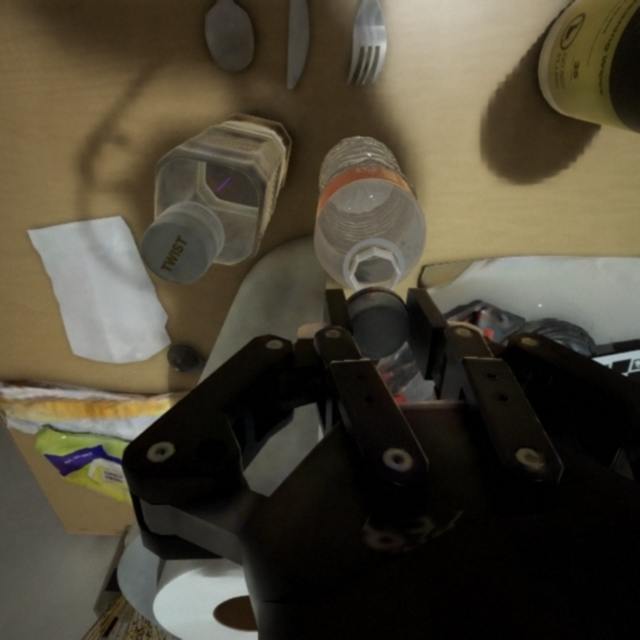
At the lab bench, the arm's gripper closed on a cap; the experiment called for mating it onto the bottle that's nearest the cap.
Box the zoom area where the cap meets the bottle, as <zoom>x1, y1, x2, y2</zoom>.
<zoom>280, 230, 430, 380</zoom>
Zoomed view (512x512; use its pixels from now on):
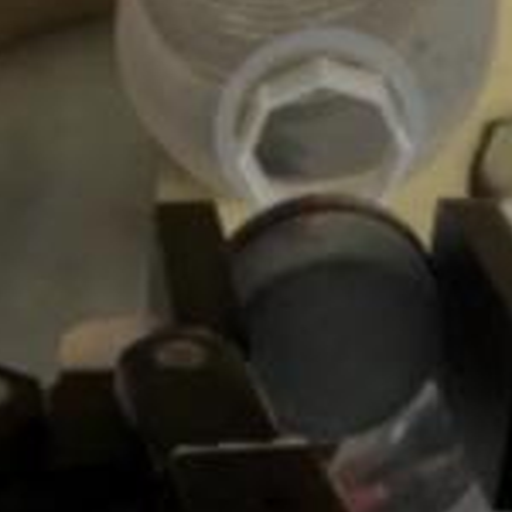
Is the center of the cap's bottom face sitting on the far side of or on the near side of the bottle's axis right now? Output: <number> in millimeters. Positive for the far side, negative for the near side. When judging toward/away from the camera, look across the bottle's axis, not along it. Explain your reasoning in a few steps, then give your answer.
Leading end at (318, 305), bottle at (324, 157)
Gap along the axis ≈ 34.9 mm
Pushed straight on, it lands at (299, 175)
Its miss has a component of 13.5 px to the far side
Scale that way ≈ 6.21 px/mm
Offset = 13.5 / 6.21 = 2.2 mm
So: 2.2
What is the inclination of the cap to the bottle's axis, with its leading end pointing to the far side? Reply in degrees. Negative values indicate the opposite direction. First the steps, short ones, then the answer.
Leading end at (318, 305)
10 mm back along its center line: (332, 345)
If it were straight, that would be at (324, 351)
The difference has a component of 4.8 px to the near side
At about 7.04 px/mm, that's 4.8 / 7.04 = 0.7 mm
Its rear end leans asin(0.7 / 10) = 4° that way, so its leading end points to the far side
So: 4
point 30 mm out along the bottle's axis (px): (344, 265)
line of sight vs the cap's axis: 29°
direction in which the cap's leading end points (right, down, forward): [-0.05, -0.46, 0.88]
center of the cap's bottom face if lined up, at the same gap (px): (347, 285)
